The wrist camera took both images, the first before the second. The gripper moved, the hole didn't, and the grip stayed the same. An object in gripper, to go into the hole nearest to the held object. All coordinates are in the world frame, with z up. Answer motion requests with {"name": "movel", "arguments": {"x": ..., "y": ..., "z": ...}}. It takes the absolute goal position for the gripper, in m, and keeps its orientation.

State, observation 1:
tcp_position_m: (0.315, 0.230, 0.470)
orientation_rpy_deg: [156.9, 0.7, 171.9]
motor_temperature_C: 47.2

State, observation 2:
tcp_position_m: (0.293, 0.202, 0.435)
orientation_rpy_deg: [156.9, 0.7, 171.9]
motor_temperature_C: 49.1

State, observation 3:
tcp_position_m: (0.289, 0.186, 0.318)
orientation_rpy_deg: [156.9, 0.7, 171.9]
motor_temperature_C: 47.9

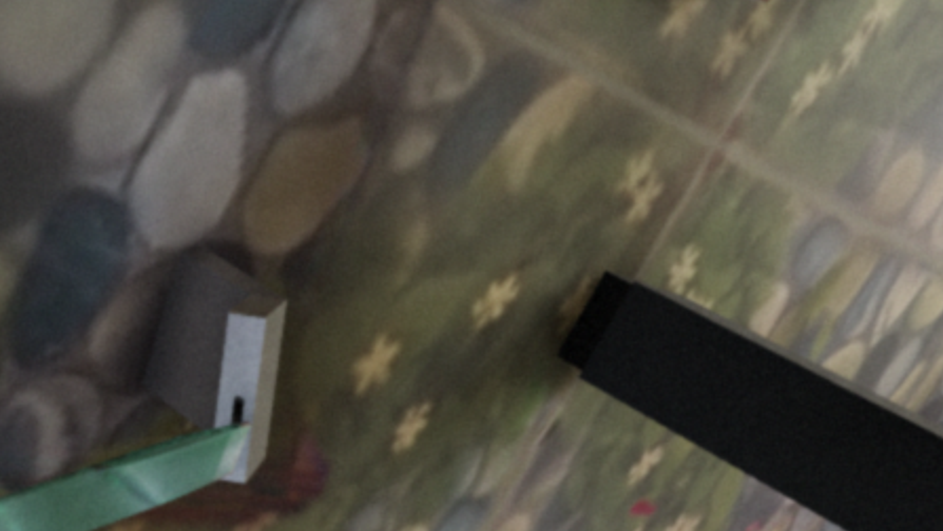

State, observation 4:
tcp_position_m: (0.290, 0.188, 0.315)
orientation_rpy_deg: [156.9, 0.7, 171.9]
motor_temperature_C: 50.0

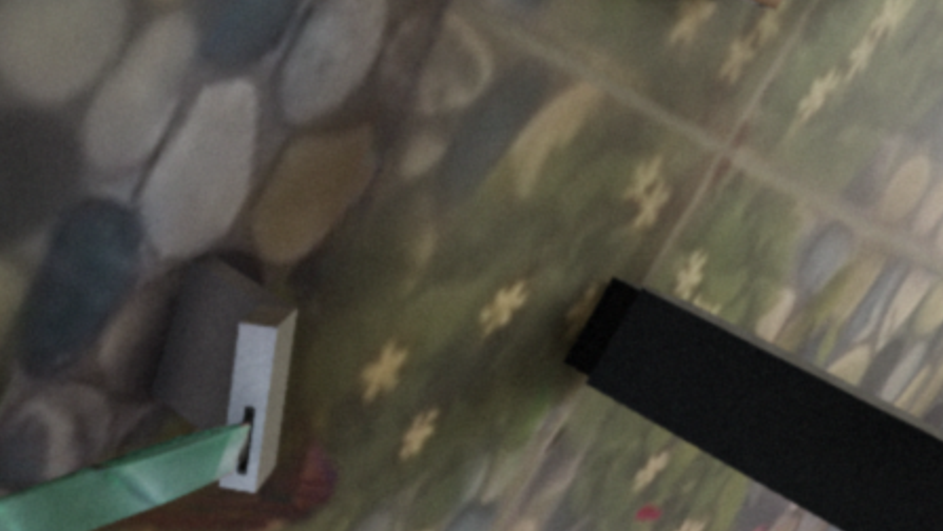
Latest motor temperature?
50.0 C
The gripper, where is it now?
(0.290, 0.188, 0.315)
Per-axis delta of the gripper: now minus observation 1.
(-0.025, -0.042, -0.155)
